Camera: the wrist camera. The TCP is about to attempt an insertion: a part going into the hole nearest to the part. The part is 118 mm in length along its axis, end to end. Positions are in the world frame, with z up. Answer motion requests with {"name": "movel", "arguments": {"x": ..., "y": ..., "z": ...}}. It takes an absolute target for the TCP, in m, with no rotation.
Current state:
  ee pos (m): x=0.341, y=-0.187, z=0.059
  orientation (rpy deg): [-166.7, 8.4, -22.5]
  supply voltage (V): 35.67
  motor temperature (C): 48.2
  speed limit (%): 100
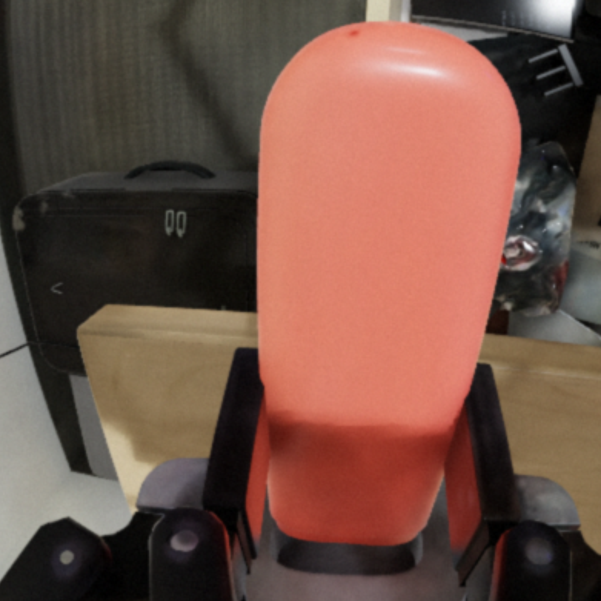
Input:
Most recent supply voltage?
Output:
35.67 V

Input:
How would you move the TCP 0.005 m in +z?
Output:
{"name": "movel", "arguments": {"x": 0.341, "y": -0.187, "z": 0.064}}
